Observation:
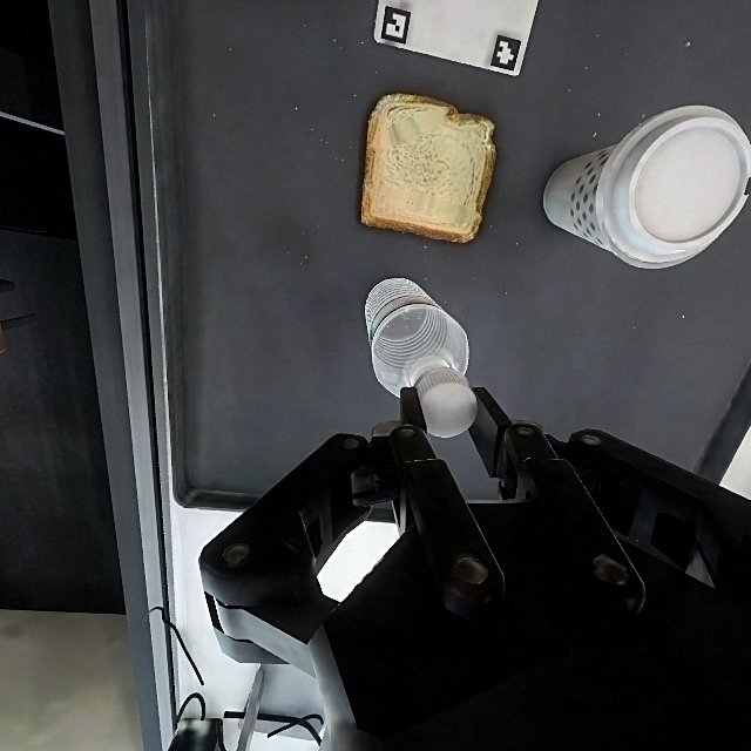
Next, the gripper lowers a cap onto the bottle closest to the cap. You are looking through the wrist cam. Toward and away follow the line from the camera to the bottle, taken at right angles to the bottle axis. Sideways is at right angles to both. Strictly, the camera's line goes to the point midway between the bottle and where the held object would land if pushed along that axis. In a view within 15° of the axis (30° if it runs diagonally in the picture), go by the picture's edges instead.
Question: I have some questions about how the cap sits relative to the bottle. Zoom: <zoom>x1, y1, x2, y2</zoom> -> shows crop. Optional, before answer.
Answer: <zoom>360, 320, 500, 460</zoom>
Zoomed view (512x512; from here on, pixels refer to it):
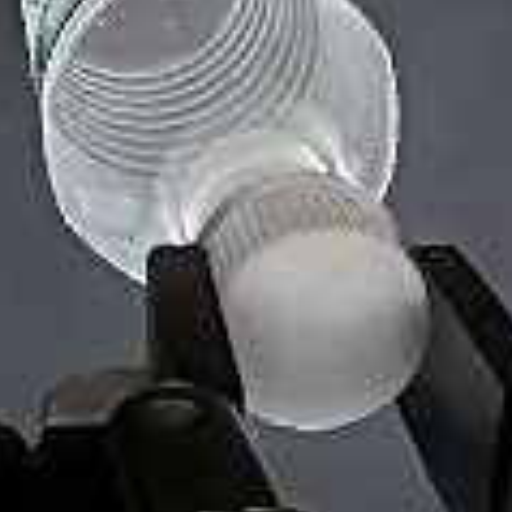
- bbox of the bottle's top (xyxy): [193, 160, 352, 308]
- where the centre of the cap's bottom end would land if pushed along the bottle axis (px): [261, 208]
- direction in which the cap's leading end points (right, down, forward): [-0.03, -0.36, 0.93]
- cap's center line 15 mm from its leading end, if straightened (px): [321, 330]
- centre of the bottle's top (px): [273, 236]

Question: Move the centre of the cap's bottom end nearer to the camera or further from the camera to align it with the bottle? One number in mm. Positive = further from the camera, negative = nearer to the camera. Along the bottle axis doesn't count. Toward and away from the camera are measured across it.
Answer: 4.6

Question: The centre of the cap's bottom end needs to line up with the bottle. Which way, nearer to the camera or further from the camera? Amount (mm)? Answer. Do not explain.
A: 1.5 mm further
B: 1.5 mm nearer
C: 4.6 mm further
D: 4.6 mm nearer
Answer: C
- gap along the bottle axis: 21.7 mm
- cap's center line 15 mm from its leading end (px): [318, 328]
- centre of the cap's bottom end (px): [294, 274]
